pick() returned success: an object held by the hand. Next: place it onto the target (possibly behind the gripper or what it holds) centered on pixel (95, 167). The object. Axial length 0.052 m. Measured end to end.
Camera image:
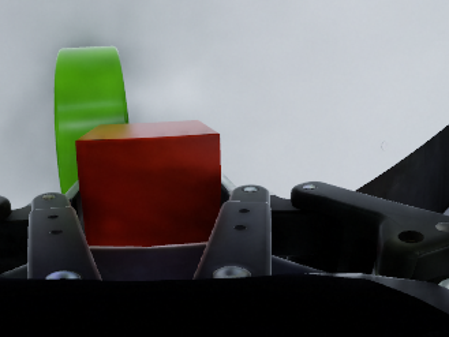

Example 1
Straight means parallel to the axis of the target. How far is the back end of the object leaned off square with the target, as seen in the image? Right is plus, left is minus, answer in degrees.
-11°

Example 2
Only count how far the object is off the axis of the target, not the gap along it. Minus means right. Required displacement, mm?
27.9 mm

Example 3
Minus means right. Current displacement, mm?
-27.9 mm

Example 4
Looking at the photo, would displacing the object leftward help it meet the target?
Yes
